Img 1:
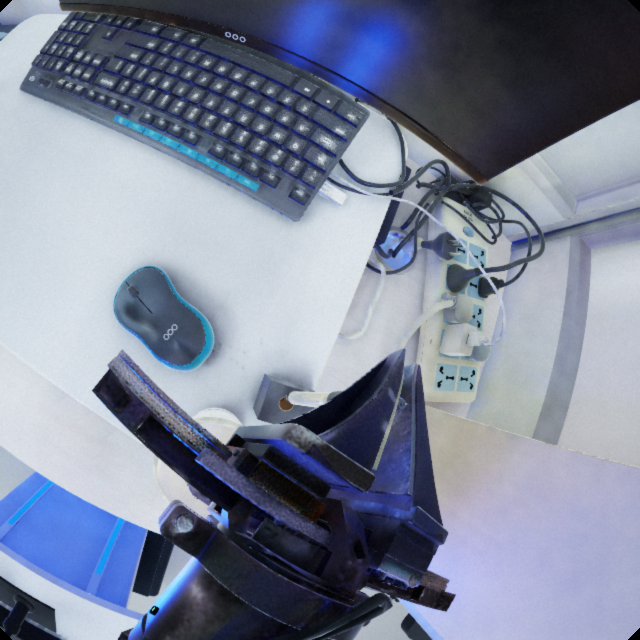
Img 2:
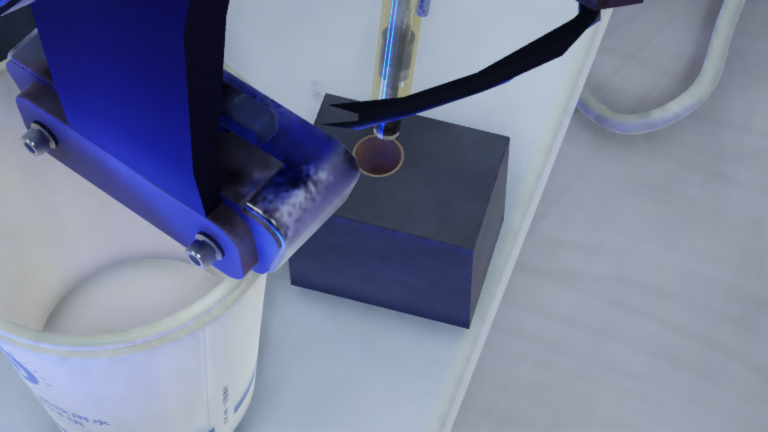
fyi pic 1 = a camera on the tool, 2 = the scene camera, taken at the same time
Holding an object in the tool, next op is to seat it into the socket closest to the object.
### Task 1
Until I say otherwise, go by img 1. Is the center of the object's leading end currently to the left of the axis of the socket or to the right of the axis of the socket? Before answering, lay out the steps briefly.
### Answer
Leading end at (289, 397), socket at (286, 403)
Gap along the axis ≈ 2.0 mm
Pushed straight in, it lands at (289, 396)
Its miss has a component of 2.9 px to the right
Scale that way ≈ 1.25 px/mm
Offset = 2.9 / 1.25 = 2.3 mm
So: Right
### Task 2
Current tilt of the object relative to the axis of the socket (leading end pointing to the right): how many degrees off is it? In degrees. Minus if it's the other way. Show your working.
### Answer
Leading end at (289, 397)
50 mm back along its center line: (315, 399)
If it were straight, that would be at (306, 413)
The difference has a component of 8.8 px to the right
At about 1.55 px/mm, that's 8.8 / 1.55 = 5.7 mm
Its rear end leans asin(5.7 / 50) = 7° that way, so its leading end points to the left
So: -7
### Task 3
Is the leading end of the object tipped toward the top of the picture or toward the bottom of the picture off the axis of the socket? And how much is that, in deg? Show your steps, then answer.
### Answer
Leading end at (289, 397)
50 mm back along its center line: (315, 399)
If it were straight, that would be at (306, 413)
The difference has a component of 13.2 px toward the top of the picture
At about 1.54 px/mm, that's 13.2 / 1.54 = 8.6 mm
Its rear end leans asin(8.6 / 50) = 10° that way, so its leading end points toward the bottom of the picture
So: Down, 10°
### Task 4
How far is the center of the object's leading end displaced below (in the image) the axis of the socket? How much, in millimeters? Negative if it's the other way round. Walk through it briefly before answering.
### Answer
Leading end at (289, 397), socket at (286, 403)
Gap along the axis ≈ 2.0 mm
Pushed straight in, it lands at (289, 396)
Its miss has a component of 6.8 px toward the top of the picture
Scale that way ≈ 1.23 px/mm
Offset = 6.8 / 1.23 = 5.5 mm
So: -5.5
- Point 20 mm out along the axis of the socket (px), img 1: (291, 410)
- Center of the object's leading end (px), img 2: (386, 130)
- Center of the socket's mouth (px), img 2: (378, 155)
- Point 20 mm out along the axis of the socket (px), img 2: (376, 106)
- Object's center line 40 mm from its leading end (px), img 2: (402, 3)
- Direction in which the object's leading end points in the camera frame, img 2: [-0.09, 0.67, 0.73]
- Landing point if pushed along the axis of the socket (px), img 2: (386, 135)
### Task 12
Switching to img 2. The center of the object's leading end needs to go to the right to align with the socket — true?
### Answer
No
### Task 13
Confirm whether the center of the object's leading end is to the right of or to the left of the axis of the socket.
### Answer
Right
